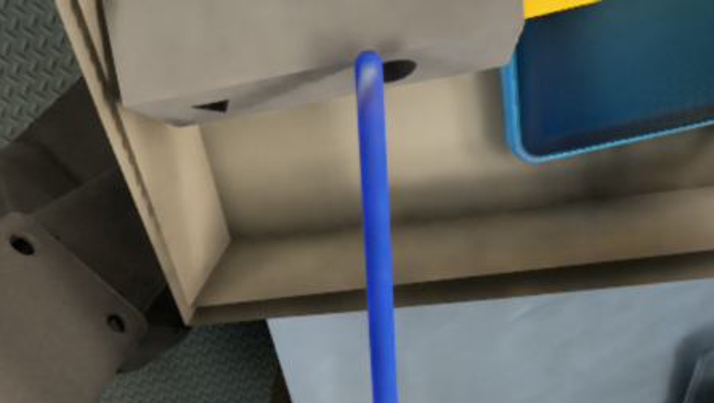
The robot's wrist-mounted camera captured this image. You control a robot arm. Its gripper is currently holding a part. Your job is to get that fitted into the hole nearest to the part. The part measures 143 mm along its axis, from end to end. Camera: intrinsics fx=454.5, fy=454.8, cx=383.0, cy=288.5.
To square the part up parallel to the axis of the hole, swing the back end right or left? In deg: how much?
right, 5°
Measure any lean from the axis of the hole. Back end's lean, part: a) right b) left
b
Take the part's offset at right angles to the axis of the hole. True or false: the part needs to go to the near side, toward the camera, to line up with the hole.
False
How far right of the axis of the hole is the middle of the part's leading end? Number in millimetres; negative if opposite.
-4.6
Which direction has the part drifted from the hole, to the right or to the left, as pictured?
It has drifted to the left.
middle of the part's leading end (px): (367, 52)
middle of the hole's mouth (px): (391, 72)
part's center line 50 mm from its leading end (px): (379, 291)
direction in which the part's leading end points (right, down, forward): [-0.05, -0.99, -0.14]
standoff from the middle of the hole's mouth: 0.1 mm
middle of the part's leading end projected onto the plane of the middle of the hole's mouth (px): (367, 52)
